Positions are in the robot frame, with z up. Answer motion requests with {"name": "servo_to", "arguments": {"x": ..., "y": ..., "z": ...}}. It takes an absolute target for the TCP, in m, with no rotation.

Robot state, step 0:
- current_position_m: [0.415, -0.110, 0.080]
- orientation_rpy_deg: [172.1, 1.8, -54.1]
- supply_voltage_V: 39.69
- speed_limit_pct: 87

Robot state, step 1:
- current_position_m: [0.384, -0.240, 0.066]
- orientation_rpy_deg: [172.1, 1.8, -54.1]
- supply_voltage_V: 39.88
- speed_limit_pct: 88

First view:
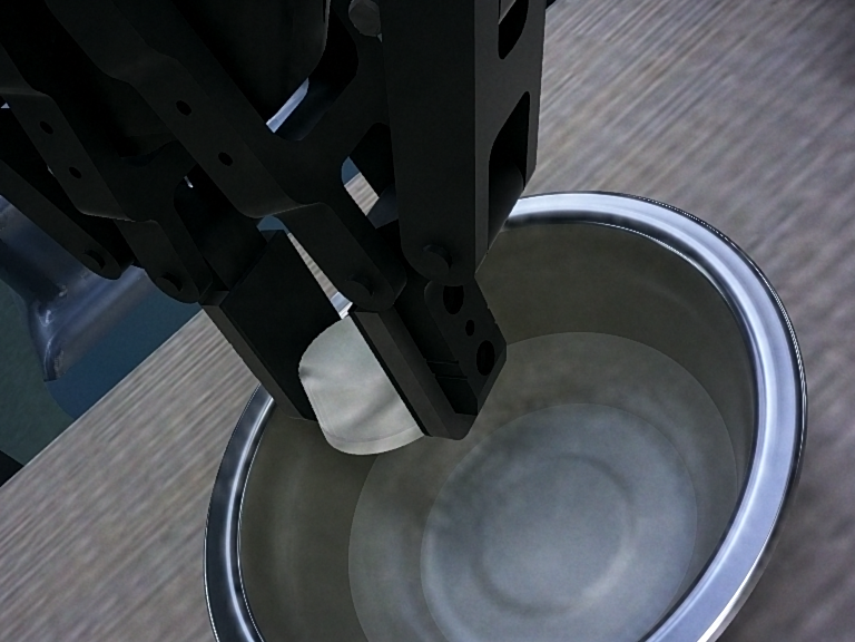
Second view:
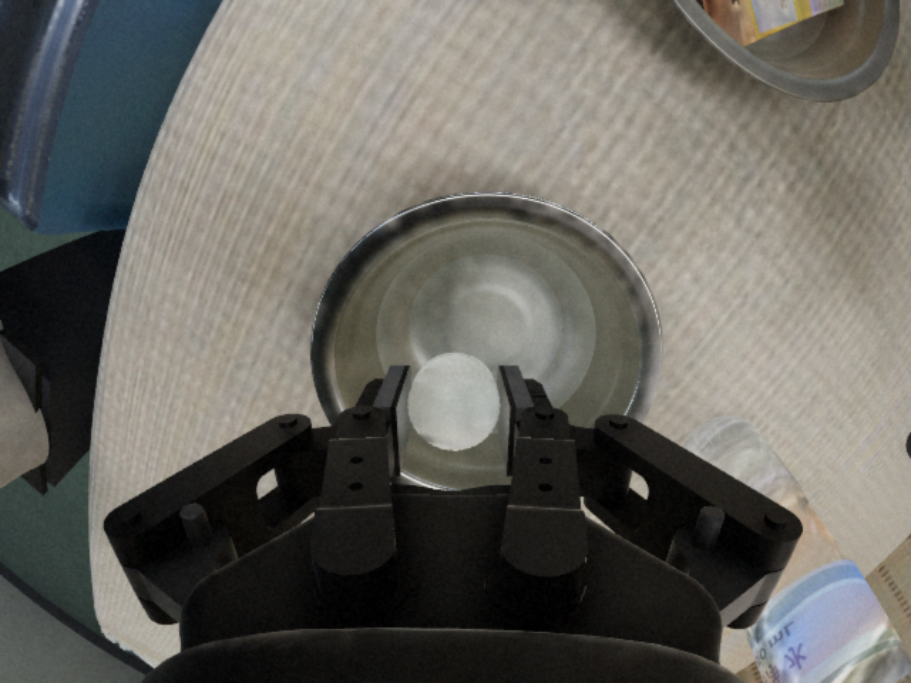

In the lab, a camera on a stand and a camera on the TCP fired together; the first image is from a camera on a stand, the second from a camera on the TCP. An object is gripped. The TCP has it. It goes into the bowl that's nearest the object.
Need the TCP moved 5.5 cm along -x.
{"name": "servo_to", "arguments": {"x": 0.329, "y": -0.240, "z": 0.066}}
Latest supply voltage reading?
39.88 V
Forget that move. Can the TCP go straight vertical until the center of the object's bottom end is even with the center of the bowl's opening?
{"name": "servo_to", "arguments": {"x": 0.384, "y": -0.240, "z": 0.056}}
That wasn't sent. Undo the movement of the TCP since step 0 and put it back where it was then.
{"name": "servo_to", "arguments": {"x": 0.415, "y": -0.110, "z": 0.080}}
